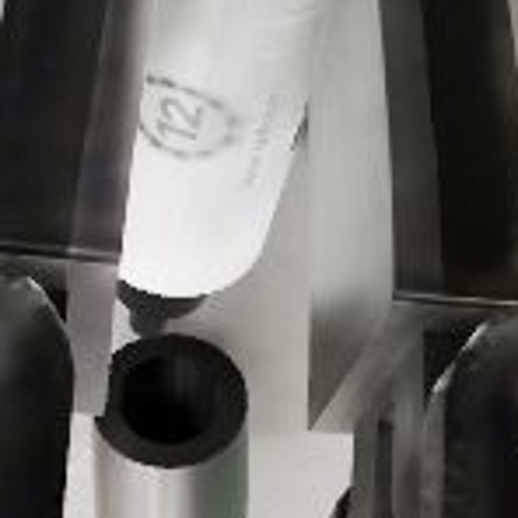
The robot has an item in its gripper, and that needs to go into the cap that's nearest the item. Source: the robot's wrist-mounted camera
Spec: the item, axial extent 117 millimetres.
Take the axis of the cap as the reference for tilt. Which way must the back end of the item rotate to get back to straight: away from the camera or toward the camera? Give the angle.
Away from the camera, 3.5°

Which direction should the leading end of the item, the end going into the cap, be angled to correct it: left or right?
right

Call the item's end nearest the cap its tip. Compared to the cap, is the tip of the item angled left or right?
Left.

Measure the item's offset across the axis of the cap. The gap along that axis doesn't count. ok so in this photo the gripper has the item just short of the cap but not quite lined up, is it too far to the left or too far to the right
too far to the left

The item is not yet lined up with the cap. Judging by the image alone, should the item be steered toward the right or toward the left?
Toward the right

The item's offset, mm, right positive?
-2.1 mm

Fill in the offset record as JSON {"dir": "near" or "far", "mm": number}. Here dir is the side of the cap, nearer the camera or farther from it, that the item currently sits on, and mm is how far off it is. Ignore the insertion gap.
{"dir": "far", "mm": 2.3}

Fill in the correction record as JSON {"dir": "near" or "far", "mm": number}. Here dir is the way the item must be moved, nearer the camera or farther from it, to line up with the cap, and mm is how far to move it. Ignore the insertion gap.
{"dir": "near", "mm": 2.3}
